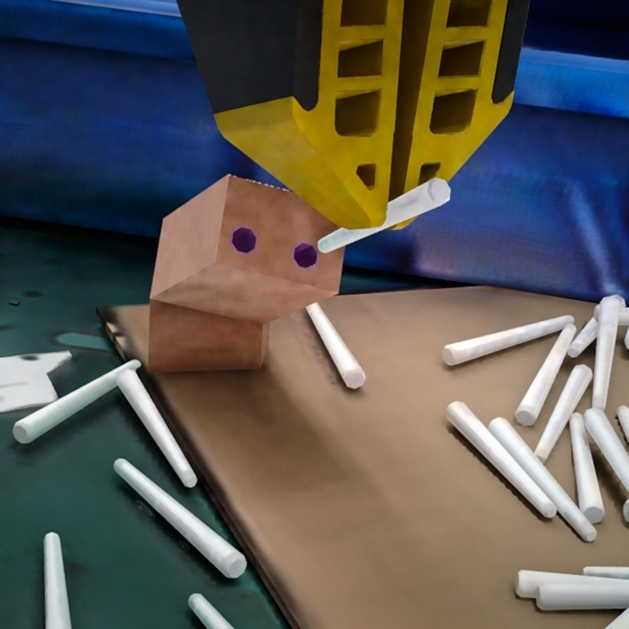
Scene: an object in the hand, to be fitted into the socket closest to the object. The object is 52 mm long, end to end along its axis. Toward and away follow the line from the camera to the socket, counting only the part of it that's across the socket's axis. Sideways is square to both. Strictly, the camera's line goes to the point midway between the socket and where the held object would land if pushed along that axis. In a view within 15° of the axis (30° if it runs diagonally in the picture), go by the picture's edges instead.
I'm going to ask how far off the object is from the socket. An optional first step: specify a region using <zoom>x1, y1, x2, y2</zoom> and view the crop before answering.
<zoom>290, 220, 390, 320</zoom>
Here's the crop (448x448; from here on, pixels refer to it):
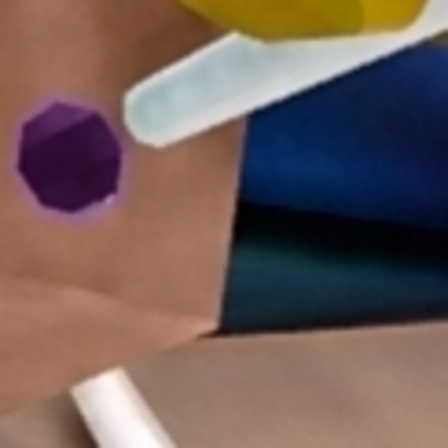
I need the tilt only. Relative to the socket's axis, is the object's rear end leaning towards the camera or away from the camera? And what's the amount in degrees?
away, 6°
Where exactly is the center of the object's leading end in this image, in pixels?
(145, 117)
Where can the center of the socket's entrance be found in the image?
(70, 159)
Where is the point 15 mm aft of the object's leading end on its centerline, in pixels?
(286, 50)
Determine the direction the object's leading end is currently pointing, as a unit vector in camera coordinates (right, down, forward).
[-0.48, 0.19, 0.86]
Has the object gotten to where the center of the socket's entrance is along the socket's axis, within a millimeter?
no
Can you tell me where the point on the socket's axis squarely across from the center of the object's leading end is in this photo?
(139, 124)
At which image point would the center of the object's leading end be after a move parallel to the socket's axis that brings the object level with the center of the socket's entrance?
(75, 152)
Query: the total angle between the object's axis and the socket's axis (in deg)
6°
